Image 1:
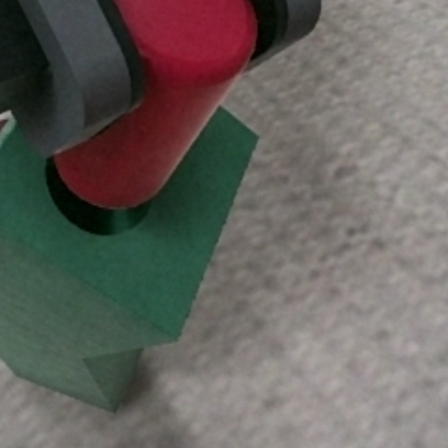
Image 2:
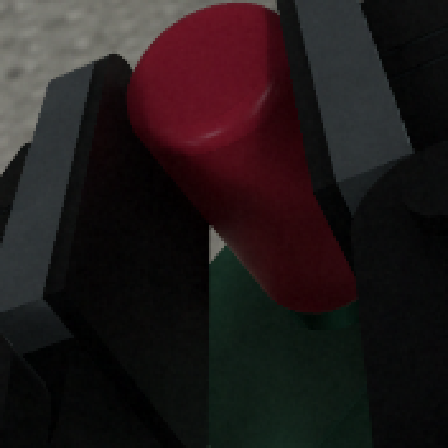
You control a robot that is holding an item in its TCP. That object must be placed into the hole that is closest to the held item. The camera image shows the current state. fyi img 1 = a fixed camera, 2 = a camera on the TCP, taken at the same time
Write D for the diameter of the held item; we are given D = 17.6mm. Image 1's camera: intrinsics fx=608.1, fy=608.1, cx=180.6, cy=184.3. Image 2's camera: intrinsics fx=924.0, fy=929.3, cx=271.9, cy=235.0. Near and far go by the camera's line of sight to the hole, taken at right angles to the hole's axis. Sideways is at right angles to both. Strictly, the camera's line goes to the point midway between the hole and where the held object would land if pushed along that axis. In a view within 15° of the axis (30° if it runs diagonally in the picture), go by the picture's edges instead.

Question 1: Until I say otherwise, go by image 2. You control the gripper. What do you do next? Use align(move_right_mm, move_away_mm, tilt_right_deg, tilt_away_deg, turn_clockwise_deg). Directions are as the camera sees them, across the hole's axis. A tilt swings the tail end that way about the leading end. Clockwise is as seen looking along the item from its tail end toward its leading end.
align(0.4, 1.6, -5, 14, 0)
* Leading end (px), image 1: (110, 157)
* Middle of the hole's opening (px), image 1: (102, 178)
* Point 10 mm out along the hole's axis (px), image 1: (132, 156)
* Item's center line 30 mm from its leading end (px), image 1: (169, 32)
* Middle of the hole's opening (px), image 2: (345, 267)
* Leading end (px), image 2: (327, 252)
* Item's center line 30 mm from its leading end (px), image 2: (223, 98)
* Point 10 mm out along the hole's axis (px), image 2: (303, 220)
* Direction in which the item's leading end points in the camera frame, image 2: [0.38, 0.51, 0.78]
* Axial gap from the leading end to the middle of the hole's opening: 5.2 mm
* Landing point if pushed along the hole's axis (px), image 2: (348, 276)
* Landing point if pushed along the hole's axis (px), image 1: (96, 168)
